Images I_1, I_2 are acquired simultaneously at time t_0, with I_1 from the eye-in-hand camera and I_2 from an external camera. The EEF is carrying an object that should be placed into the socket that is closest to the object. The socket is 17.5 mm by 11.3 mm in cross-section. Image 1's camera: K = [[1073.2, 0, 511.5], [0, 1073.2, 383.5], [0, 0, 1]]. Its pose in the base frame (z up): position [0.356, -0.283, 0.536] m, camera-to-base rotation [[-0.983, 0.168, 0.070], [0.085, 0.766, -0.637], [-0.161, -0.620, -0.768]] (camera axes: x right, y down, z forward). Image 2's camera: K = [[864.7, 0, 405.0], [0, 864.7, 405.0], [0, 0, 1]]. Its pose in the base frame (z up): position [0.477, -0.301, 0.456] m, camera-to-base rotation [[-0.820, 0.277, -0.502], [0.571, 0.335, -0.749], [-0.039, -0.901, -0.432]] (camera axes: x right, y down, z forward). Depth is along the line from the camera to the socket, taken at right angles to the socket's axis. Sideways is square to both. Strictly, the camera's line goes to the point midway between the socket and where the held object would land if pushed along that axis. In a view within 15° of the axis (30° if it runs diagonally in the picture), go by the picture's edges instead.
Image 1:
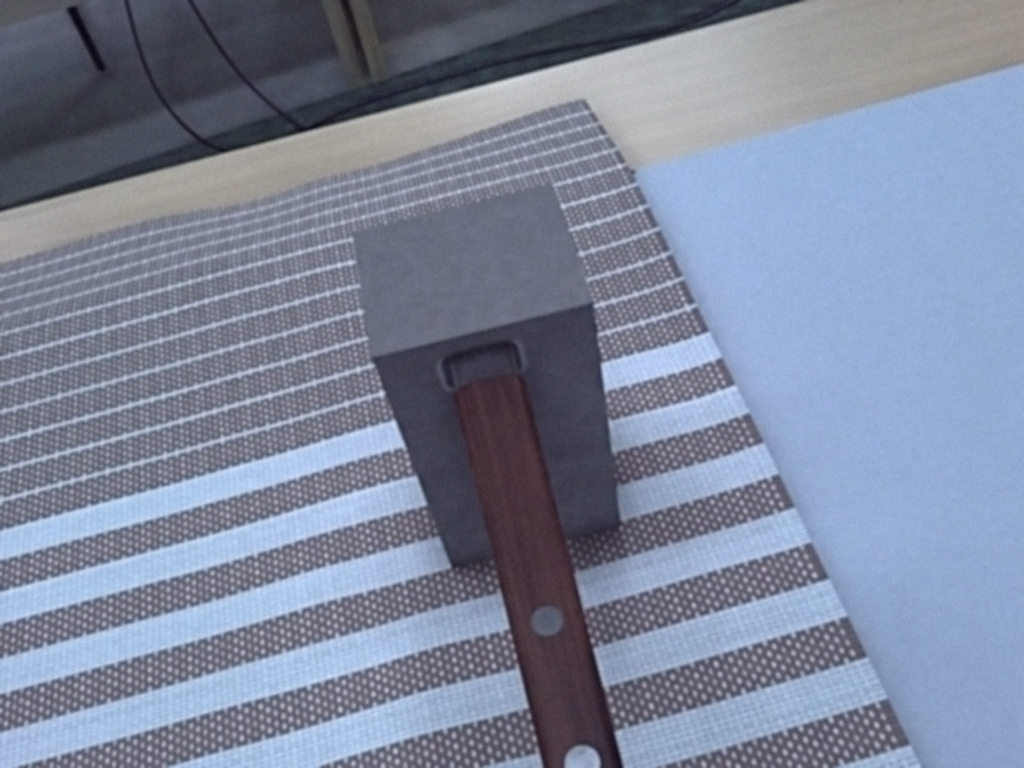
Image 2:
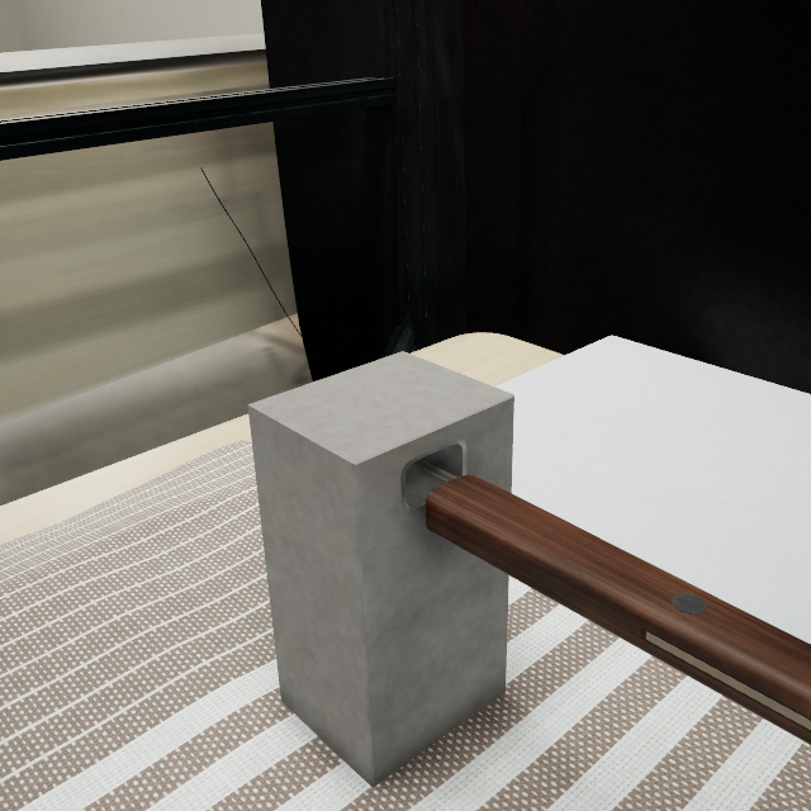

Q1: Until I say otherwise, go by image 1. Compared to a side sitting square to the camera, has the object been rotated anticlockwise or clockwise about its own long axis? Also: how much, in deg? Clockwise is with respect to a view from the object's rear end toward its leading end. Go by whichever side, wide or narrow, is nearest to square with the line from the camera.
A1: clockwise, 1 degree

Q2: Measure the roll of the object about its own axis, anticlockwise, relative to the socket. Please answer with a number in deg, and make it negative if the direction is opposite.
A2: -1

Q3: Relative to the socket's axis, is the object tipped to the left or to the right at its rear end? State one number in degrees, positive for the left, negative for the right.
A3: 0

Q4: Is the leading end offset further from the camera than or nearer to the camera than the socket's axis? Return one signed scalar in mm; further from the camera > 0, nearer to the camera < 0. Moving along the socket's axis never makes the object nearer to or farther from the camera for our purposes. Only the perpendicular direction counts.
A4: 5.1

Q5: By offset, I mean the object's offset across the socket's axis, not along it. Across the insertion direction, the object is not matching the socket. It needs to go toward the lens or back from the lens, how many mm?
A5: Toward the lens, 5.1 mm.
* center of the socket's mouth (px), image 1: [481, 365]
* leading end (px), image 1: [489, 388]
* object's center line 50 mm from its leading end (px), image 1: [537, 581]
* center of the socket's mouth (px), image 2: [434, 474]
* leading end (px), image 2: [444, 498]
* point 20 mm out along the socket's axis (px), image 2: [500, 508]
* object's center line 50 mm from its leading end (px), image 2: [631, 598]
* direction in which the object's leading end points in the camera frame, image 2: [-0.66, -0.30, 0.69]
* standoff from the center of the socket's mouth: 2.8 mm
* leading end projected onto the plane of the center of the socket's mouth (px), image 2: [436, 493]
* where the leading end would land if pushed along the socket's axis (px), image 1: [487, 379]

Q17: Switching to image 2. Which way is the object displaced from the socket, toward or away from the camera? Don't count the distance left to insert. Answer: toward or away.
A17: away

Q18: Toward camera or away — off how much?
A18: 3.6 mm away from the camera.
